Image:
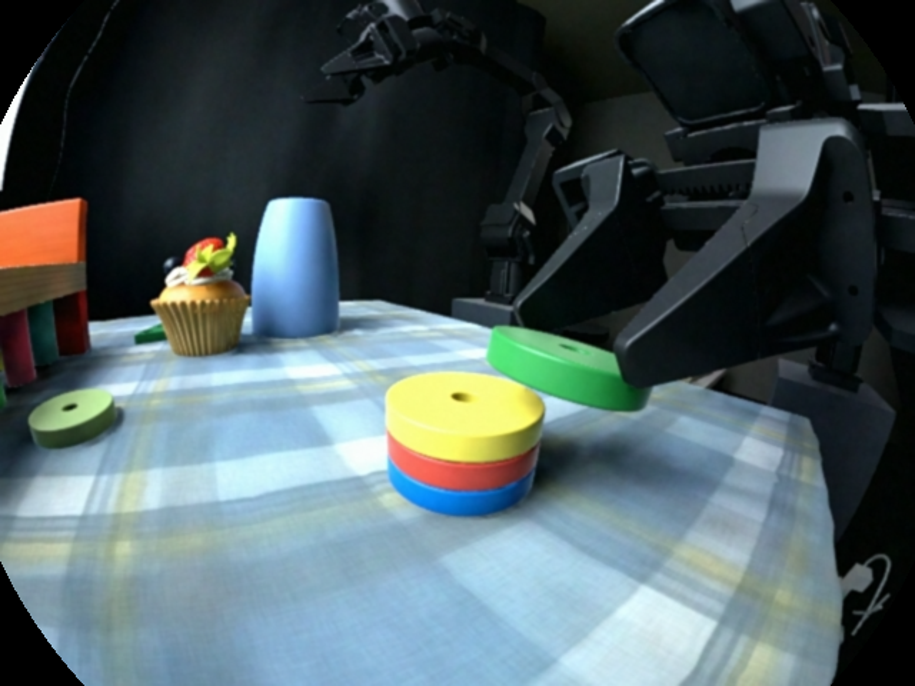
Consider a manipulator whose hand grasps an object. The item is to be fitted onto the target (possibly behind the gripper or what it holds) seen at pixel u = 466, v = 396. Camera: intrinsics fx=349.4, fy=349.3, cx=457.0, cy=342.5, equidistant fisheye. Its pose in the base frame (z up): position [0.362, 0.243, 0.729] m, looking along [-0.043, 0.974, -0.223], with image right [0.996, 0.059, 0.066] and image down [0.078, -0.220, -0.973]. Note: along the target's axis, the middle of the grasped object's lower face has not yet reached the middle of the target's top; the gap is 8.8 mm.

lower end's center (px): (566, 378)
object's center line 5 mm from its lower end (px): (572, 360)
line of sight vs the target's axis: 68°
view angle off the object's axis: 79°
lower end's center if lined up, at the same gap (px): (468, 365)
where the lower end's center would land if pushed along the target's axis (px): (561, 410)
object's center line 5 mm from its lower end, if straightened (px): (569, 359)
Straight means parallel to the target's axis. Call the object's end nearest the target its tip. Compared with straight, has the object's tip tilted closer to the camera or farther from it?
Closer to the camera.
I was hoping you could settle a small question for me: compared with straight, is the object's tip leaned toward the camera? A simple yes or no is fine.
Yes
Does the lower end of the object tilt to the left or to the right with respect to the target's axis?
left
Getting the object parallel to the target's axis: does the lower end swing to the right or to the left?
right
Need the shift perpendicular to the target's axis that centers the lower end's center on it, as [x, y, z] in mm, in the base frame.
[-25.0, 5.7, 0.0]
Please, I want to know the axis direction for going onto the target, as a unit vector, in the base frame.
[0.00, 0.00, -1.00]
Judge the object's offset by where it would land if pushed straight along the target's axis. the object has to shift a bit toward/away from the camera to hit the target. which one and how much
away, 2 mm
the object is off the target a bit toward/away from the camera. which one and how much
toward, 2 mm
